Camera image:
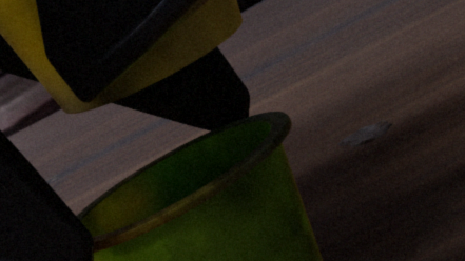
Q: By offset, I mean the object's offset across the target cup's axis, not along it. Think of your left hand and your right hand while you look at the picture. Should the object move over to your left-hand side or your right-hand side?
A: It should move over to the left-hand side.
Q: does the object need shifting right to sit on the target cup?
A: no
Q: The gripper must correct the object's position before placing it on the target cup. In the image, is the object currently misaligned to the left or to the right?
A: To the right
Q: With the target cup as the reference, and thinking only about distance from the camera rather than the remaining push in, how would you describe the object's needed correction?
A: Closer to the camera
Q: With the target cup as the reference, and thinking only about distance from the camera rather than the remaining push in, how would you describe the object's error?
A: Further from the camera than the target
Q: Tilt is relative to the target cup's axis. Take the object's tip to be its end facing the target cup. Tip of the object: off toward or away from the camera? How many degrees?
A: Away, 2.6°
